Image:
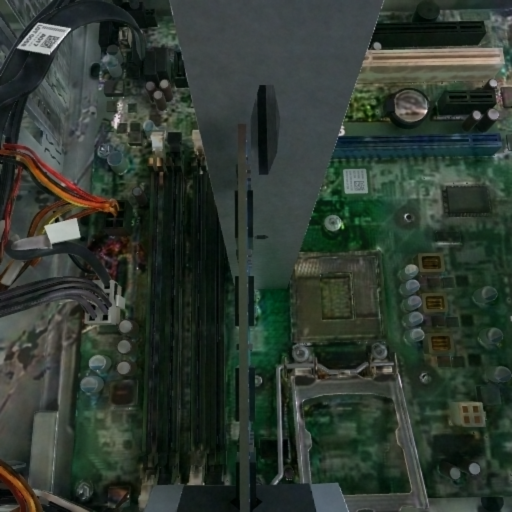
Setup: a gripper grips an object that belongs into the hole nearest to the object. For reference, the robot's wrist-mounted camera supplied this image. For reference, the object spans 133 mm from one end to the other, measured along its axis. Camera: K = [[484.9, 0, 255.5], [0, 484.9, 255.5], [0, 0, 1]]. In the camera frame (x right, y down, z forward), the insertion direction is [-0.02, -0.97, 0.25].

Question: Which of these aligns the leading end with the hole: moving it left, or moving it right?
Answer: right
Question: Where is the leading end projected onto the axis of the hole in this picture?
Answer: x=264, y=143
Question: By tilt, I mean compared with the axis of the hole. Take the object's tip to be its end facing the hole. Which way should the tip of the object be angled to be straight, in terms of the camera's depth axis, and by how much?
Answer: Away from the camera, 4°
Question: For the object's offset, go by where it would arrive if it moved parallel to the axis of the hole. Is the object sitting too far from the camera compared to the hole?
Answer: Yes
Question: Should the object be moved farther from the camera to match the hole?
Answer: No
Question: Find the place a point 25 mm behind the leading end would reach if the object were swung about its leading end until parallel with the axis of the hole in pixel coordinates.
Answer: x=245, y=290
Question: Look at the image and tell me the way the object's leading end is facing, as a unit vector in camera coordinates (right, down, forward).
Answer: [-0.01, -0.98, 0.18]
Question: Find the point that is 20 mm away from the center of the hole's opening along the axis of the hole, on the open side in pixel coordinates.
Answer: x=267, y=247
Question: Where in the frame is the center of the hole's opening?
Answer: x=264, y=137
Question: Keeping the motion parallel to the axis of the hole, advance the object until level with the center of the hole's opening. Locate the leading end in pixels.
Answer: x=244, y=154
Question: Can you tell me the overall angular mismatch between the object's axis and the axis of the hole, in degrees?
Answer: 4 degrees
